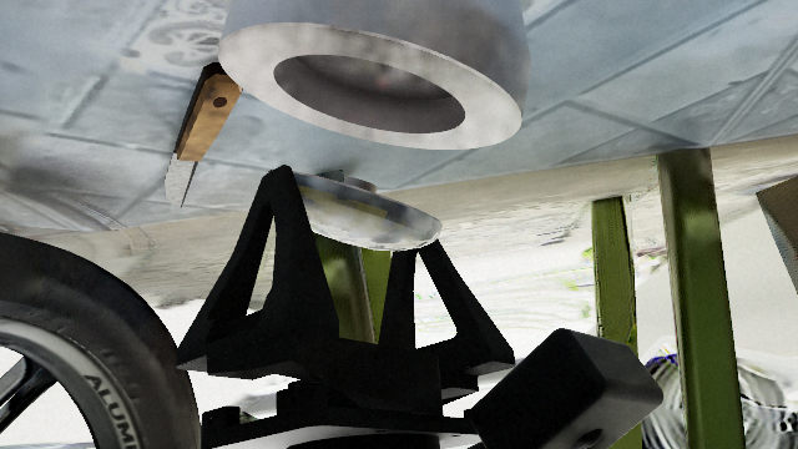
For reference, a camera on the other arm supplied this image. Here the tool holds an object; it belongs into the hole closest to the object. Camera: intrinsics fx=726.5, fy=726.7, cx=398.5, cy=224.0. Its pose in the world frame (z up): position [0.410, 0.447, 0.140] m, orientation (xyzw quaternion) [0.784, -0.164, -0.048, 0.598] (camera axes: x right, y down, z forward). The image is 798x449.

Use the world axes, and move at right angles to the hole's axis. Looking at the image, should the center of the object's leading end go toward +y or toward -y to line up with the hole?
+y
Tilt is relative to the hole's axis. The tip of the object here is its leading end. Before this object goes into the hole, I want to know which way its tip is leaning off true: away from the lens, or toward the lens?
Toward the lens
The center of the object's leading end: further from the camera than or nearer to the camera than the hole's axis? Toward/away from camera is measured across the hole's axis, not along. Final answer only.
further
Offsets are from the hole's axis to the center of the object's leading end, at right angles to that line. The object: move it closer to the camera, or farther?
Closer
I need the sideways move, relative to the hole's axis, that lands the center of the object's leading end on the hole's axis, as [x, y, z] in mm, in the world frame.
[3.6, 19.0, 1.3]
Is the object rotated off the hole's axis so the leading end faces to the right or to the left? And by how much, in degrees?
right, 4 degrees
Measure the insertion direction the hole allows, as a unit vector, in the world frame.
[0.34, 0.00, -0.94]
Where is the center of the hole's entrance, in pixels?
x=369, y=98
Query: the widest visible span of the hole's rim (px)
197 px
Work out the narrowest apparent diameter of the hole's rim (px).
65 px
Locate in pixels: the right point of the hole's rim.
x=463, y=121
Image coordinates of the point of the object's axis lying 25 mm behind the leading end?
x=344, y=238
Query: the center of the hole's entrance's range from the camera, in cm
29.7 cm
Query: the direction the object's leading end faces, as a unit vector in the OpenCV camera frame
[0.29, -0.95, 0.08]
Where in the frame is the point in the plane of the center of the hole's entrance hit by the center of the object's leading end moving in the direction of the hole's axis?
x=376, y=115
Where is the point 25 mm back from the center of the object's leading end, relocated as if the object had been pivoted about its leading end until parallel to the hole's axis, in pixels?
x=348, y=239
